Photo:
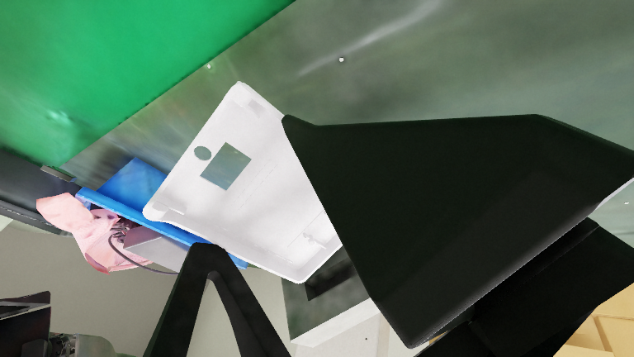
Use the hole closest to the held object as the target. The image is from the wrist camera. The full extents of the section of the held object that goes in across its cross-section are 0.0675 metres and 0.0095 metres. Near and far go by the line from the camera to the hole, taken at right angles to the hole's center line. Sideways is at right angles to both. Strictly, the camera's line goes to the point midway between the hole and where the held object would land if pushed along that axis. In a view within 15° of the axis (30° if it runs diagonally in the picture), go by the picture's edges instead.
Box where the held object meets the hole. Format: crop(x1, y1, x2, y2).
crop(130, 0, 470, 340)
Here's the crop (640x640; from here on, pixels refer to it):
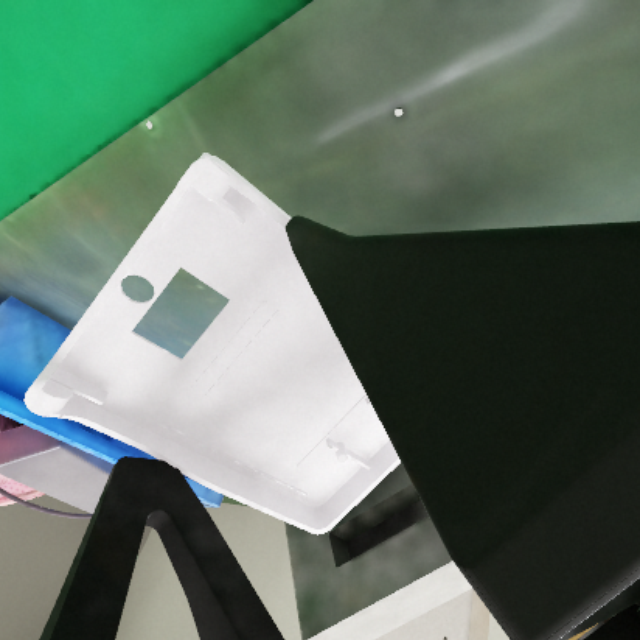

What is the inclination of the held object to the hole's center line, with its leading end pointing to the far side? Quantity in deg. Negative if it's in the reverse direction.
-14

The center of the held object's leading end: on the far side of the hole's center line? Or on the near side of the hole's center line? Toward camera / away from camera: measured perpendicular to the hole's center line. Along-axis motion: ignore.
far side

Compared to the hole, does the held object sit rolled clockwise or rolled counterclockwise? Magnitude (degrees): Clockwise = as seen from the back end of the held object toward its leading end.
counterclockwise, 5°

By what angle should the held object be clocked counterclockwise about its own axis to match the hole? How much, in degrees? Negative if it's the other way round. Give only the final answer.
-5
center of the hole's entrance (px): (422, 498)
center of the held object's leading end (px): (393, 454)
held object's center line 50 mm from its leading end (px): (255, 369)
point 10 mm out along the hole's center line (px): (408, 486)
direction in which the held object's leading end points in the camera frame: [0.72, 0.53, 0.44]
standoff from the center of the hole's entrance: 19.8 mm
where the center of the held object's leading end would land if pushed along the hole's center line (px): (421, 479)
